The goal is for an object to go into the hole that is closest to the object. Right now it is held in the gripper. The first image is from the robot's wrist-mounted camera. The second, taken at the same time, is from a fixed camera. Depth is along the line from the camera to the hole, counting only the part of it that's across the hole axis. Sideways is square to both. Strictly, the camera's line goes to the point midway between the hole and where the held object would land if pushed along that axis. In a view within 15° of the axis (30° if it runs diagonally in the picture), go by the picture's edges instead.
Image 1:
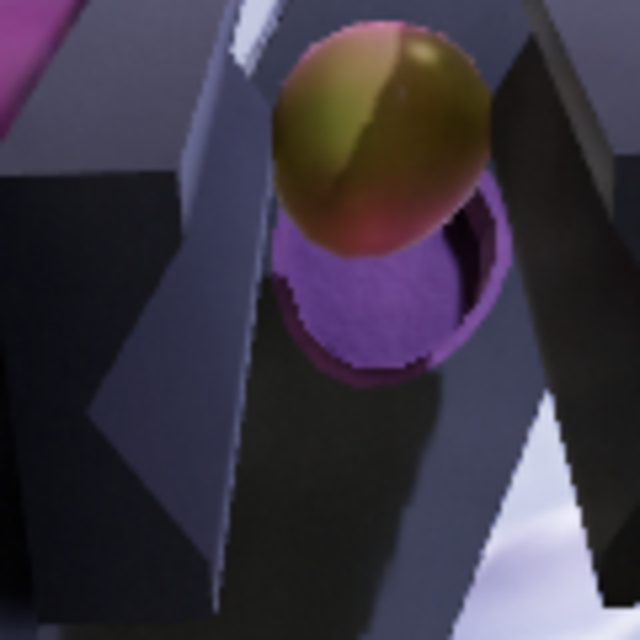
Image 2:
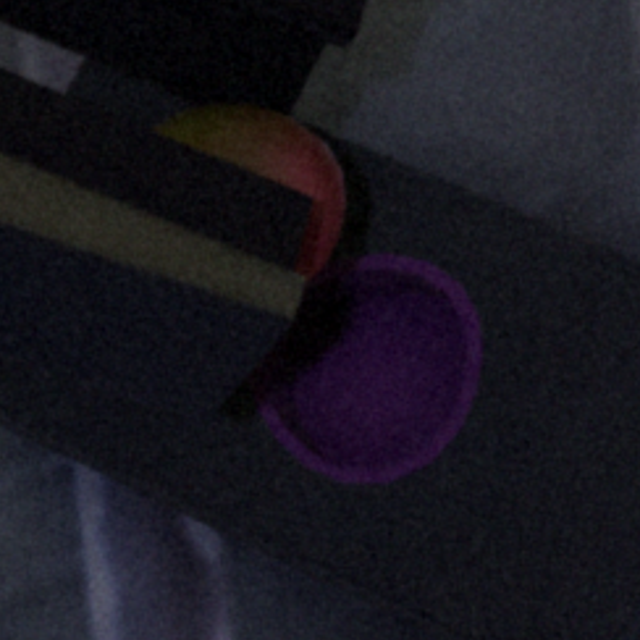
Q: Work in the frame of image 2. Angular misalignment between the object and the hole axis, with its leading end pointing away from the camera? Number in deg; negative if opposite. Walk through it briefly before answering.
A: If it were straight, the object would be seen about 39° from end-on
It's seen about 32° from end-on
Its back end leans 39 - 32 = 7° nearer to the camera, so its leading end points further from the camera
Final answer: 7

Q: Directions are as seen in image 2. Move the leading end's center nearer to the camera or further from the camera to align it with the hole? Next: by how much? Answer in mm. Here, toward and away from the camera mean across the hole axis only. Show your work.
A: Image 2: leading end at (244, 214), hole at (360, 367)
Image 1: leading end at (375, 159), hole at (392, 257)
Let g be the gap along the axis, d the offset away from image 2's camera, and s the offset downward in image 2
s ≈ -4.7 mm
In image 2 it looks 15.9 mm out along the axis: 0.6 g + 0.8 d + 0.01 s = 15.9
In image 1 it looks 6.0 mm out along the axis: 0.39 g - 0.92 d - 0.07 s = 6.0
Solving: g = 22.2 mm, d = 3.3 mm
Final answer: 3.3 mm nearer

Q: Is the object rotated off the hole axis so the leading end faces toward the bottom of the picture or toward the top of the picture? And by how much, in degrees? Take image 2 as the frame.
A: 5° down
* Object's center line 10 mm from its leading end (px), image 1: (399, 85)
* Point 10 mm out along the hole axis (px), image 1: (415, 217)
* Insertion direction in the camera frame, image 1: [-0.16, 0.28, 0.94]
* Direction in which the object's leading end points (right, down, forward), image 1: [-0.16, 0.43, 0.89]
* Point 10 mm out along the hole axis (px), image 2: (305, 327)
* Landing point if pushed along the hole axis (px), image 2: (369, 308)
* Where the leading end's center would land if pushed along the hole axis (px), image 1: (330, 255)
